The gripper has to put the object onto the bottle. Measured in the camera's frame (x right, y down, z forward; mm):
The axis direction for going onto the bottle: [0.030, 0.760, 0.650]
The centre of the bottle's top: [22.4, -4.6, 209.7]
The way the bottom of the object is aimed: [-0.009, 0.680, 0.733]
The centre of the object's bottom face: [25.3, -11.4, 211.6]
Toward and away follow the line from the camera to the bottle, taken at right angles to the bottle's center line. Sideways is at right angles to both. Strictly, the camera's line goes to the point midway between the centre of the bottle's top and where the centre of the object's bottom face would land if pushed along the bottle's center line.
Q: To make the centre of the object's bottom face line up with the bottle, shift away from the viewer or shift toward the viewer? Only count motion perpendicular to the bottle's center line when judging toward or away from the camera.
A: toward
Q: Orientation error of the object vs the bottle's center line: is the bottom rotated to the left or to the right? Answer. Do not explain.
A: left
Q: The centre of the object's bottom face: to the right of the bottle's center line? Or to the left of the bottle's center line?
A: right
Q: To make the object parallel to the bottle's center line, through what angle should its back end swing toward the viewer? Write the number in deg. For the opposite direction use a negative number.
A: -6
